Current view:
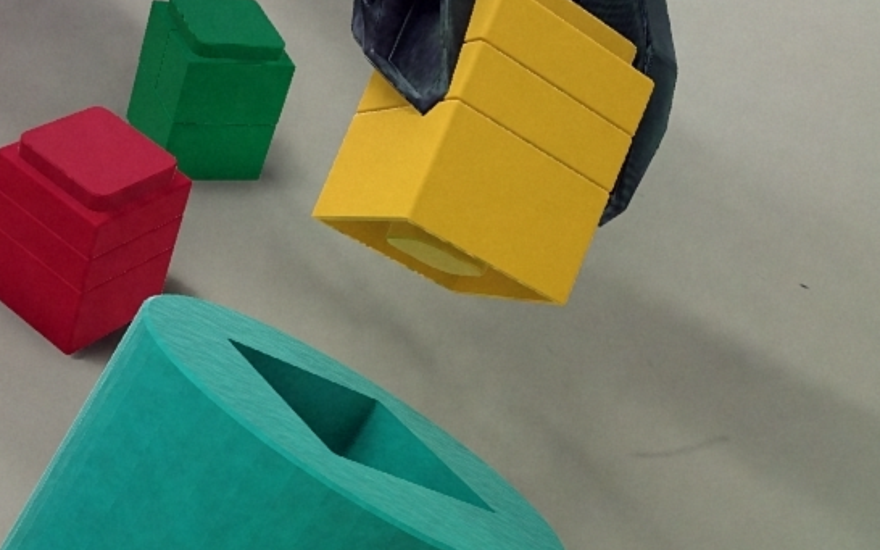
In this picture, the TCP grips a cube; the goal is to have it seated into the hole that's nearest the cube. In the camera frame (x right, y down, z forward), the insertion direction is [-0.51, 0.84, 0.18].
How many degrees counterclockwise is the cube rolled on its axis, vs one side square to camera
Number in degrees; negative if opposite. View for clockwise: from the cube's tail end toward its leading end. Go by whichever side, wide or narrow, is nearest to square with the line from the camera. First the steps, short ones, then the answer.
Across its leading end, its midline runs from [353, 216] to [507, 299]
Square to the camera, that would run from [341, 222] to [525, 297]
So it's rolled about 30° counterclockwise
Final answer: 30
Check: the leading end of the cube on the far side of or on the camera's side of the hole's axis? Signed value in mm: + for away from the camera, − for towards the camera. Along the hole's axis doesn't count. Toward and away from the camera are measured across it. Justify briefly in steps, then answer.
Leading end at [432, 259], hole at [359, 424]
Gap along the axis ≈ 24.3 mm
Pushed straight in, it lands at [353, 385]
Its miss has a component of 29.0 px away from the camera
Scale that way ≈ 1.28 px/mm
Offset = 29.0 / 1.28 = 22.7 mm
Final answer: 22.7
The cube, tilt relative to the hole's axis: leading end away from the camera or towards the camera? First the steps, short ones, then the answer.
If it were straight, the cube would be seen about 86° from end-on
It's seen about 101° from end-on
Its tail end leans 101 - 86 = 15° away from the camera, so its leading end points towards the camera
Final answer: Towards
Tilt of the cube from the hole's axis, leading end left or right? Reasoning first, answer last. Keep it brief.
Leading end at [432, 259]
30 mm back along its center line: [503, 91]
If it were straight, that would be at [536, 96]
The difference has a component of 31.2 px left
At about 6.3 px/mm, that's 31.2 / 6.3 = 5.0 mm
Its tail end leans asin(5.0 / 30) = 10° that way, so its leading end points right
Final answer: Right
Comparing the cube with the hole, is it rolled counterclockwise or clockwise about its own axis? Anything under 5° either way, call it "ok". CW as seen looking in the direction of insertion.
Clockwise
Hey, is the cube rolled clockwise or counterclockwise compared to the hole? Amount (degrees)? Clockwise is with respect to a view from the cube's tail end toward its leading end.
Clockwise, 13°
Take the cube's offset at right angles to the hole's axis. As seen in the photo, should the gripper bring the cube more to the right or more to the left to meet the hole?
It should bring it more to the right.
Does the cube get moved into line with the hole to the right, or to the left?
right
